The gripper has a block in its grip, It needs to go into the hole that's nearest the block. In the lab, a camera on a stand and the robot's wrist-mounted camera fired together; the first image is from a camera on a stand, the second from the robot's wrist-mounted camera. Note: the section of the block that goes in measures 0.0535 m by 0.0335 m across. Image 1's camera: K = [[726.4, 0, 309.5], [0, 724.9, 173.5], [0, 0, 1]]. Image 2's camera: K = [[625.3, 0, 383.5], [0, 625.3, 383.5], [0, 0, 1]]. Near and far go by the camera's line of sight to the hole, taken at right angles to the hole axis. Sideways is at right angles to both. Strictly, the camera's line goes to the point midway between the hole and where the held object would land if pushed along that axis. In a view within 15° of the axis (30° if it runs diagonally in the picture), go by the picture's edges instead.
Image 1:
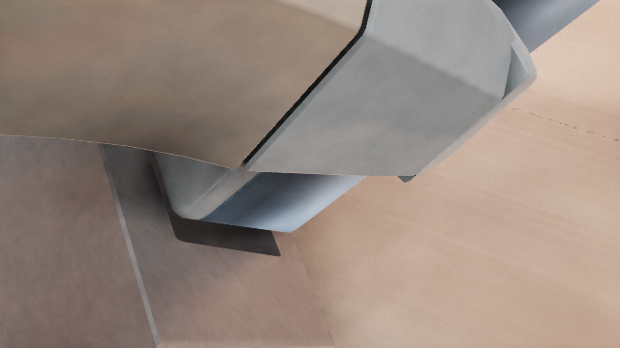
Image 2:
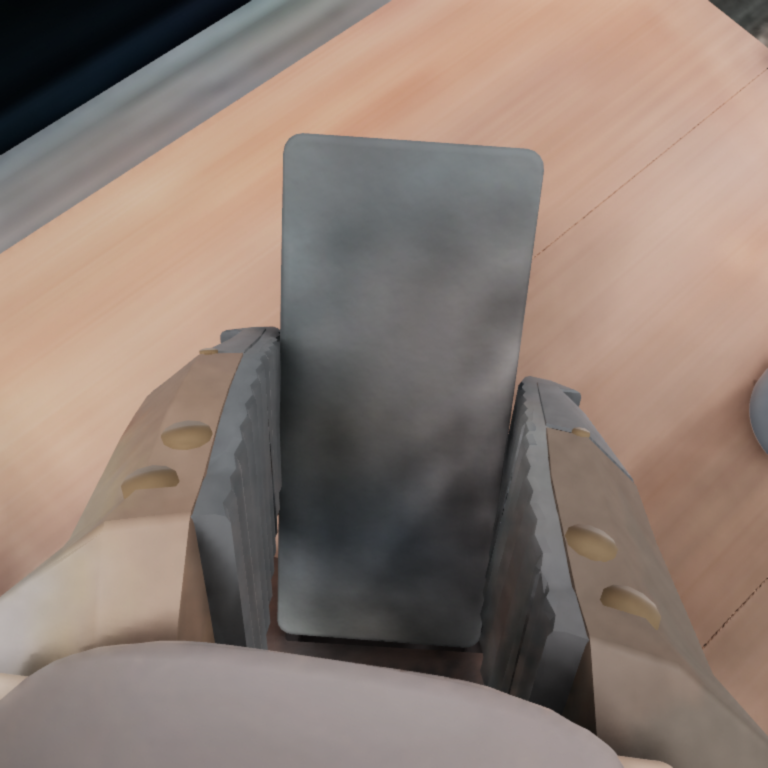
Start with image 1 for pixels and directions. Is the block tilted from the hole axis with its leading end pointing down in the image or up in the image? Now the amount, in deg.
3° down
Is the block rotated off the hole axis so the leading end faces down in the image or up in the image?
down
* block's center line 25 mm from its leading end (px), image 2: x=386, y=526
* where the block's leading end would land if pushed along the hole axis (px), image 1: x=192, y=138
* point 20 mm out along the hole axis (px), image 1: x=259, y=96
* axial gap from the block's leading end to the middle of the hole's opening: 2.2 mm
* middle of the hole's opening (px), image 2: x=387, y=609
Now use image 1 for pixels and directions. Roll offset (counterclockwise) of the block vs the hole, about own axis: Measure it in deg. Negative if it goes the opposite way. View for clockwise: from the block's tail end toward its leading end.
-1
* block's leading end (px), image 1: x=199, y=133
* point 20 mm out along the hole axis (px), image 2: x=392, y=545
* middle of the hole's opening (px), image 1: x=196, y=147
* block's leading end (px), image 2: x=380, y=602
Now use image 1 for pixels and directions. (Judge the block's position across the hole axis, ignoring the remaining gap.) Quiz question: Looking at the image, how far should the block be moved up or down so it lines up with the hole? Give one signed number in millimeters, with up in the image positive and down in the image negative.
-2.1 mm
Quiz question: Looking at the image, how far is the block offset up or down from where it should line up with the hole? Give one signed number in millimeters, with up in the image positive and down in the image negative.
+2.1 mm
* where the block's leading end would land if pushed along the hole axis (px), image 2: x=379, y=609
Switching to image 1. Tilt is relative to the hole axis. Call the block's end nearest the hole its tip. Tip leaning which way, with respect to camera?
Away from the camera.
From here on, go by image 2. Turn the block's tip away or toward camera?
toward
